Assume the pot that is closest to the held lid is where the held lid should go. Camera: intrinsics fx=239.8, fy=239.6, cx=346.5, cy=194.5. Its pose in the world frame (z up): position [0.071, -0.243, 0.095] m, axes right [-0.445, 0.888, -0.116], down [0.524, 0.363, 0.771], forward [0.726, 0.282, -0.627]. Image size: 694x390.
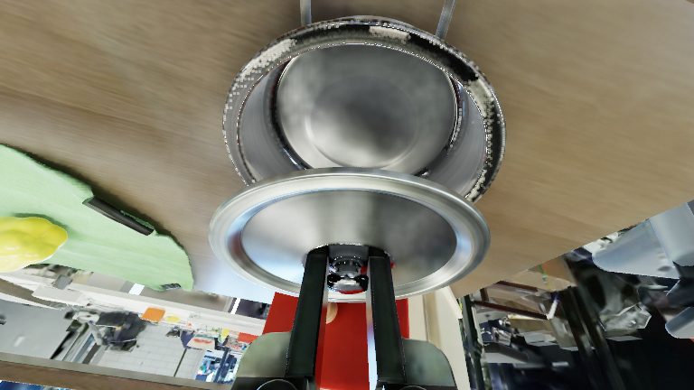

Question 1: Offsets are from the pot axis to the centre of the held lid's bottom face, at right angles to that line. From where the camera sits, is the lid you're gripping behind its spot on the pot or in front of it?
Behind
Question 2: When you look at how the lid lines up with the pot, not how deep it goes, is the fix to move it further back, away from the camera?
No
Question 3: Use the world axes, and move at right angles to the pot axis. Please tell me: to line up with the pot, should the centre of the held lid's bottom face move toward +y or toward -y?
-y
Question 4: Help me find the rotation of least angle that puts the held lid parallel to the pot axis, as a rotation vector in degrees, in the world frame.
[4, 3, 0]
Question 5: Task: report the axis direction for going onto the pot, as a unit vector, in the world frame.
[0.00, 0.00, -1.00]
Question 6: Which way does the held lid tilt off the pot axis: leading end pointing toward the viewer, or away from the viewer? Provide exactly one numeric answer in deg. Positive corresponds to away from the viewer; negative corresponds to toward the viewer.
+1
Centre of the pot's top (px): (356, 175)
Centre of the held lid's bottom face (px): (348, 255)
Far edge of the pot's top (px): (348, 238)
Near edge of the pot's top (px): (374, 18)
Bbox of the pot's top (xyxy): [222, 18, 507, 239]
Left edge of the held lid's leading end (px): (239, 250)
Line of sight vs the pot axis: 46°
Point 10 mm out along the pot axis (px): (353, 195)
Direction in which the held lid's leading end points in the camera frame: [0.02, -0.77, 0.64]
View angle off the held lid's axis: 64°
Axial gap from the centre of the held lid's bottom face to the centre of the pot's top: 23.2 mm
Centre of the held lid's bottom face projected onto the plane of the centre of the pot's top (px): (353, 207)
